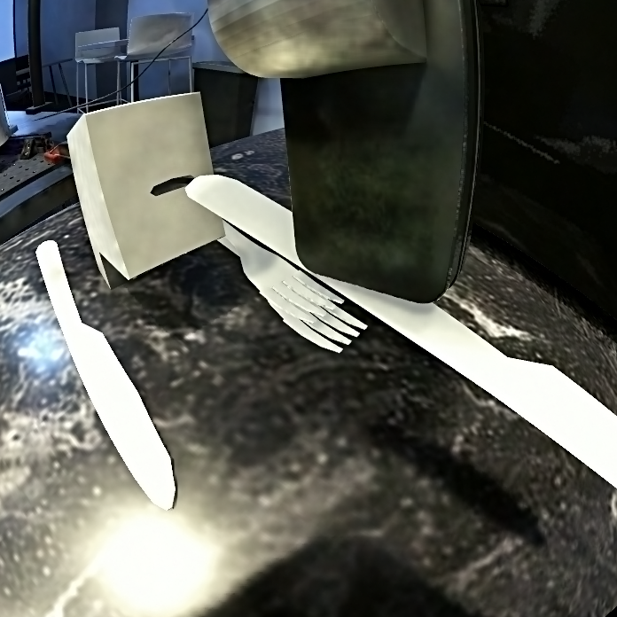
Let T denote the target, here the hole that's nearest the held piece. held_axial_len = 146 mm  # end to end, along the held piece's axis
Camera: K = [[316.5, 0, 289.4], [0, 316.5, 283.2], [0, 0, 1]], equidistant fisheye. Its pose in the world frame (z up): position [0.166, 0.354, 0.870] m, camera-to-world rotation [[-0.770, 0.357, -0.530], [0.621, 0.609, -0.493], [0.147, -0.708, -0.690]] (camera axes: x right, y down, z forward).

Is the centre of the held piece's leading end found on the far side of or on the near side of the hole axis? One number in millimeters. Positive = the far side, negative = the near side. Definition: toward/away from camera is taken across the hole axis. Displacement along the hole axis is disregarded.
-3

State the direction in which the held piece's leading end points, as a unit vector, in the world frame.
[0.19, -0.98, -0.01]

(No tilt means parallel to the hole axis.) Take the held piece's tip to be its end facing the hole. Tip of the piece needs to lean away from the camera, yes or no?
Yes

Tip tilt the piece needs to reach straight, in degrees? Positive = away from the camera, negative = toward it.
+11°

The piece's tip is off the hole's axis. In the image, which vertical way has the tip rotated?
Up

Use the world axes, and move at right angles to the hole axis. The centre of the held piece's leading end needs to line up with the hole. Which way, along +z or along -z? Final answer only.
-z

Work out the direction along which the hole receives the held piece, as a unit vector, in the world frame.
[0.10, -0.93, -0.35]
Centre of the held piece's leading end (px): (199, 179)
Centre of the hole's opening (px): (173, 184)
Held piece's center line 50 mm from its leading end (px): (409, 304)
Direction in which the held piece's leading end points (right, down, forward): [-0.76, -0.52, 0.39]
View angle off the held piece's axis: 43 degrees
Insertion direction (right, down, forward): [-0.71, -0.28, 0.65]
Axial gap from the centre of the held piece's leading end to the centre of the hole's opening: 21 mm
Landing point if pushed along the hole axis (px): (162, 178)
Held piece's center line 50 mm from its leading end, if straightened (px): (428, 204)
